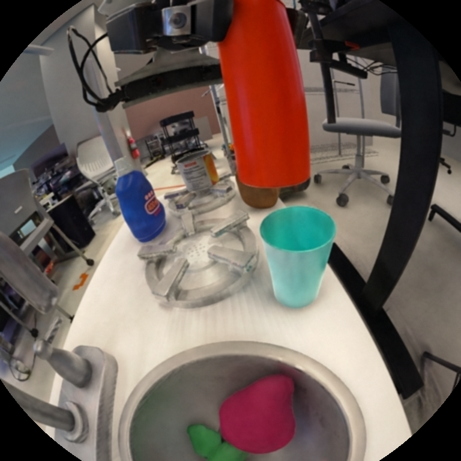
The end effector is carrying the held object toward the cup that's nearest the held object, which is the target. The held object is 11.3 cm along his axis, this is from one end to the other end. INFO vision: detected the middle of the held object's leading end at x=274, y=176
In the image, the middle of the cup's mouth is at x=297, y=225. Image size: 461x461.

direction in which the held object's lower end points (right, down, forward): [0.16, 0.83, 0.53]
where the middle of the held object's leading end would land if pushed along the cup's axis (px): x=280, y=233
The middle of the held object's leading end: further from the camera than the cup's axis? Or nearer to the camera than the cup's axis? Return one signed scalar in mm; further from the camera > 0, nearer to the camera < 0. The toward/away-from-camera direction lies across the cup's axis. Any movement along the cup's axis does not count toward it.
-7.8
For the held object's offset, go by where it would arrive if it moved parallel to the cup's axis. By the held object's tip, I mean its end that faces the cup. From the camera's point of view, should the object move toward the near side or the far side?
Toward the far side.
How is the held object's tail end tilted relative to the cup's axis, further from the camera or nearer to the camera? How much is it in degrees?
3° further
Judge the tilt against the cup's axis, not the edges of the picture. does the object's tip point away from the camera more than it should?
no
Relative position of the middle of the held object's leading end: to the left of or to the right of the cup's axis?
left
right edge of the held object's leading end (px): x=310, y=175
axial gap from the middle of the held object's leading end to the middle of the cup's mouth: 35.9 mm
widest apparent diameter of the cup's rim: 73 px
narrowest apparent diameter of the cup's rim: 44 px
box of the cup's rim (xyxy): [261, 206, 334, 250]
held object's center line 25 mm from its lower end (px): x=269, y=125
